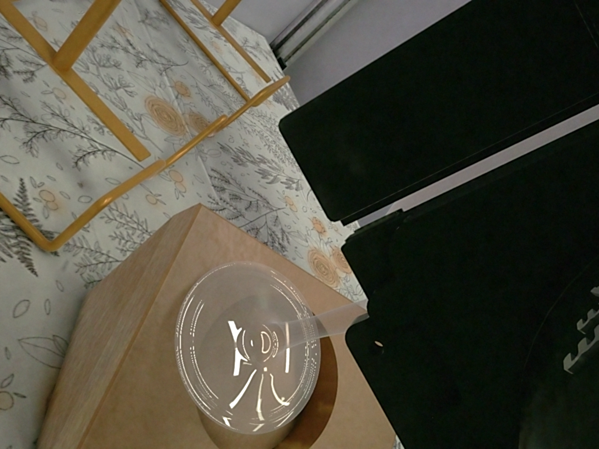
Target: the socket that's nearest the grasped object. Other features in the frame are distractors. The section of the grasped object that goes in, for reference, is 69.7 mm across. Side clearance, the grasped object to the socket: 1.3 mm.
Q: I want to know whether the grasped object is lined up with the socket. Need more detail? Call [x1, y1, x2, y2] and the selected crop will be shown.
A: [0, 99, 350, 449]
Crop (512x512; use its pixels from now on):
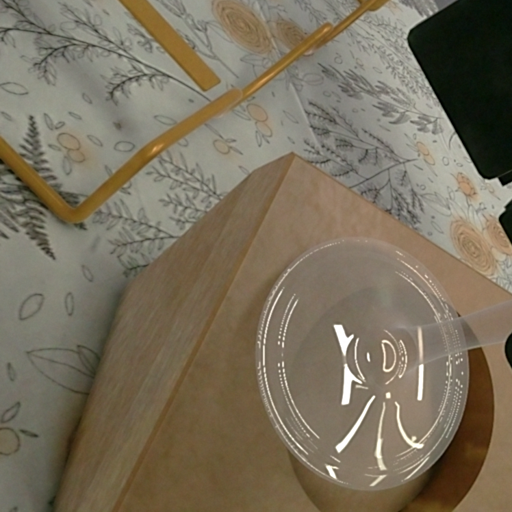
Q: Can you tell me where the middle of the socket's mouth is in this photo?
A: (396, 407)
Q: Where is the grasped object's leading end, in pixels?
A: (368, 358)
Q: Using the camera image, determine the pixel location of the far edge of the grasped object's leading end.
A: (464, 362)
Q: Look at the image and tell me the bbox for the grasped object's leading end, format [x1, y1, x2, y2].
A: [253, 238, 464, 490]
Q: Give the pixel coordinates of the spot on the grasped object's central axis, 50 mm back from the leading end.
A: (481, 328)
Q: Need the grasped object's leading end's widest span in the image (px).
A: 253 px
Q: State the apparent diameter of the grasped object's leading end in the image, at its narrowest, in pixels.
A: 209 px
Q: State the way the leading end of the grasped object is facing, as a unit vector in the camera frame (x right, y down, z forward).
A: [-0.60, 0.29, 0.74]
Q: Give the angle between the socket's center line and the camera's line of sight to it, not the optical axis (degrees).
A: 32°
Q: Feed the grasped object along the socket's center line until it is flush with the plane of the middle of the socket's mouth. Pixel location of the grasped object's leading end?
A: (354, 359)
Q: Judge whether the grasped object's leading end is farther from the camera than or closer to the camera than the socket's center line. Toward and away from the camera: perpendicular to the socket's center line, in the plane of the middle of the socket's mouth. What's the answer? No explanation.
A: closer
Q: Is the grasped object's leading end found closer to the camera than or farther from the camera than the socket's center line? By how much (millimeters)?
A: closer, 14.8 mm
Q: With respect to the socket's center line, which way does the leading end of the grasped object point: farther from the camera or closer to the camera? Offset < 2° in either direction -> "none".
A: closer
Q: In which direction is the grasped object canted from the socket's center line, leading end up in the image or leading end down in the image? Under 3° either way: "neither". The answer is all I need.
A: down
